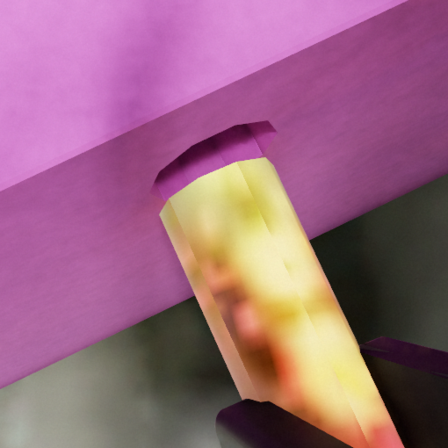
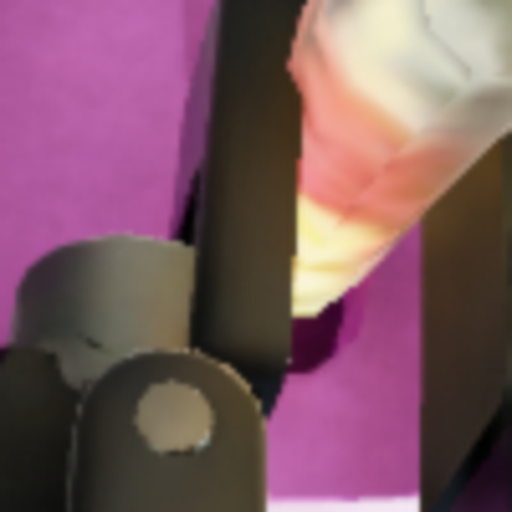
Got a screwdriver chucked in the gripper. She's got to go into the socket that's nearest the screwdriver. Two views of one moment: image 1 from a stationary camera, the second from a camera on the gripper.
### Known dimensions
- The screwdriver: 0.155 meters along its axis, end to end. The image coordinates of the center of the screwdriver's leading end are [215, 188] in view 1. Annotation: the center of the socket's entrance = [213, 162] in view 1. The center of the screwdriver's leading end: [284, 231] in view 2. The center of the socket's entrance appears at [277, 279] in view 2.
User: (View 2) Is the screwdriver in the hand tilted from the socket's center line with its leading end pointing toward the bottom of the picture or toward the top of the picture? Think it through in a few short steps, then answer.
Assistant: Leading end at [284, 231]
50 mm back along its center line: [393, 60]
If it were straight, that would be at [371, 90]
The difference has a component of 31.2 px toward the top of the picture
At about 12.4 px/mm, that's 31.2 / 12.4 = 2.5 mm
Its back end leans asin(2.5 / 50) = 3° that way, so its leading end points toward the bottom of the picture
Answer: Down
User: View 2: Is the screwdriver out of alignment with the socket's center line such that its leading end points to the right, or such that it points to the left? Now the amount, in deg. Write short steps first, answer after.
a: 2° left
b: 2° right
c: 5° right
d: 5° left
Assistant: Leading end at [284, 231]
50 mm back along its center line: [393, 60]
If it were straight, that would be at [371, 90]
The difference has a component of 23.3 px to the right
At about 12.78 px/mm, that's 23.3 / 12.78 = 1.8 mm
Its back end leans asin(1.8 / 50) = 2° that way, so its leading end points to the left
Answer: a
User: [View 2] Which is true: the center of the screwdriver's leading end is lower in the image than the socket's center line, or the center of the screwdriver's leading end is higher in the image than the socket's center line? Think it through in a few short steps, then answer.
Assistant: Leading end at [284, 231], socket at [277, 279]
Gap along the axis ≈ 2.0 mm
Pushed straight in, it lands at [282, 236]
Its miss has a component of 43.7 px toward the top of the picture
Scale that way ≈ 9.52 px/mm
Offset = 43.7 / 9.52 = 4.6 mm
Answer: Higher
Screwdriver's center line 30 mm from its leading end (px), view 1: [303, 378]
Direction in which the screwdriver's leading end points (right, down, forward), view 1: [-0.40, -0.91, 0.11]
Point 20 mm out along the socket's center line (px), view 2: [305, 238]
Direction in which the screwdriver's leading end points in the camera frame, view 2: [-0.16, 0.37, 0.91]
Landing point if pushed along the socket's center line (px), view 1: [209, 176]
